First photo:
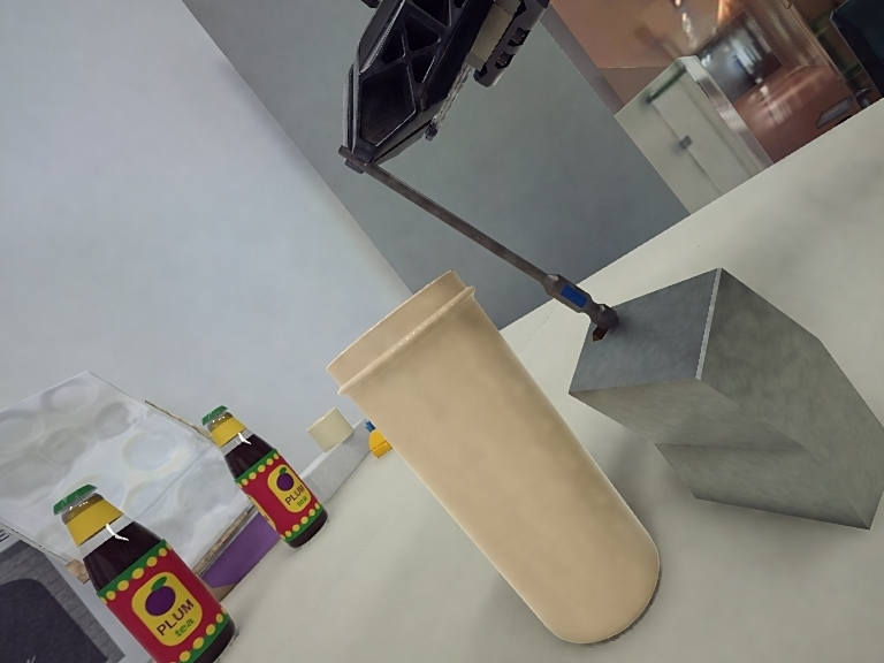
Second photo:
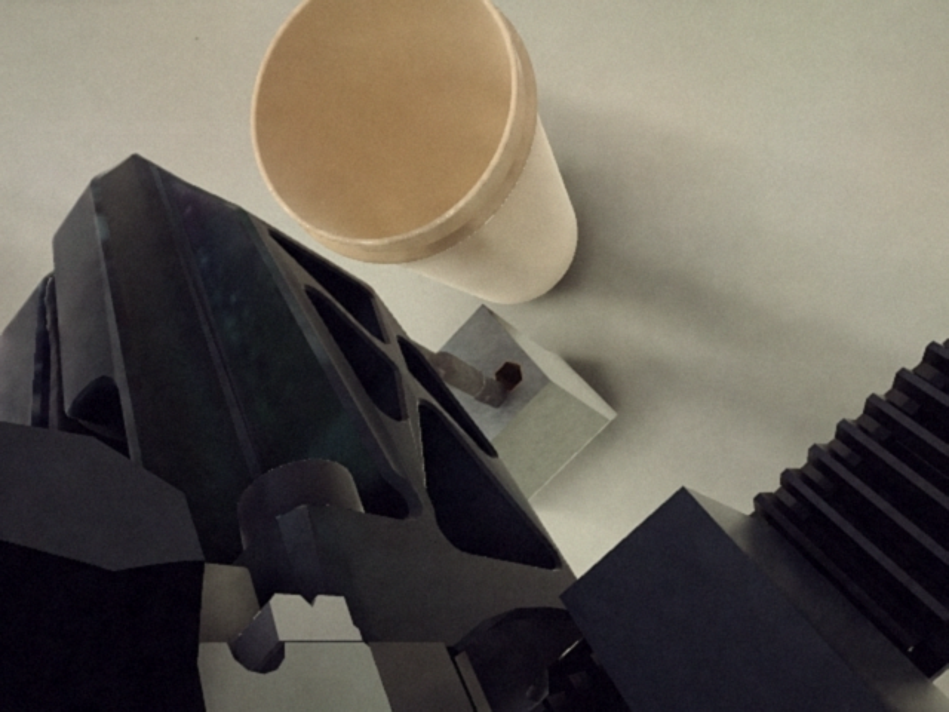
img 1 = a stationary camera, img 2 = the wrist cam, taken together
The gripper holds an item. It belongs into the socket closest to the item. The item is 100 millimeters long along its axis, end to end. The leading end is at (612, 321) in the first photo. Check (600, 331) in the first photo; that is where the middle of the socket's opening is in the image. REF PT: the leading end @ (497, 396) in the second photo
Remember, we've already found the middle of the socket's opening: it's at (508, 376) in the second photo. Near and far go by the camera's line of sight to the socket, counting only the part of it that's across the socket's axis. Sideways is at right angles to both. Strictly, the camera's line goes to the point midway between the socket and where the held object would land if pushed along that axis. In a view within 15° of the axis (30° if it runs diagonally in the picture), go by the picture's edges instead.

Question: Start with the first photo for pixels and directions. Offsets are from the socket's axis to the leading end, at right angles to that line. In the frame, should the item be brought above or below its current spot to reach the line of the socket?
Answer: Below
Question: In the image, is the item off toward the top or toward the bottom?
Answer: Top
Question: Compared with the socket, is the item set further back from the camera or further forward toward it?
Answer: Further forward
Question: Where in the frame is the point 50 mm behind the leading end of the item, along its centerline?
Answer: (486, 242)
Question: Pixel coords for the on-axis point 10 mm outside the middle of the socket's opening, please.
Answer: (577, 317)
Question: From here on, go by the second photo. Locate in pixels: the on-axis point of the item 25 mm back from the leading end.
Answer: (440, 365)
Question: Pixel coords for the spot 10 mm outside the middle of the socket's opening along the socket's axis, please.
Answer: (488, 363)
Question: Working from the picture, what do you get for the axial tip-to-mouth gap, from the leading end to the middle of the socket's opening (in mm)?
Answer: 0 mm
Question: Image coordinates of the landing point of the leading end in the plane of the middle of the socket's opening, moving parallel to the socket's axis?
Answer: (498, 397)
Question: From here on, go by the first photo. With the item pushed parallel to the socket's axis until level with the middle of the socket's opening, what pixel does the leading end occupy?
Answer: (613, 322)
